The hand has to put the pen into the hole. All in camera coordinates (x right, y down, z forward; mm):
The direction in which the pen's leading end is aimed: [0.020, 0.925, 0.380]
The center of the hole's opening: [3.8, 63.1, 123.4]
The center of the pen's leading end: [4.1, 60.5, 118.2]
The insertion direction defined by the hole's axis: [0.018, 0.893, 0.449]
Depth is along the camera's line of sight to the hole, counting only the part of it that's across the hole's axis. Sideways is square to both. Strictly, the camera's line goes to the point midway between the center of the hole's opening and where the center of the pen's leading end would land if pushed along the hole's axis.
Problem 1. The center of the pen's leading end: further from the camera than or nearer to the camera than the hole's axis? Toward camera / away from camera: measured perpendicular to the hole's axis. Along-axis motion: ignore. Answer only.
Nearer
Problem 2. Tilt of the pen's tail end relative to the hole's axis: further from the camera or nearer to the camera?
Further
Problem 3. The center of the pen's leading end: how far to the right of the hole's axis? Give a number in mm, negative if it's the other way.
0.5
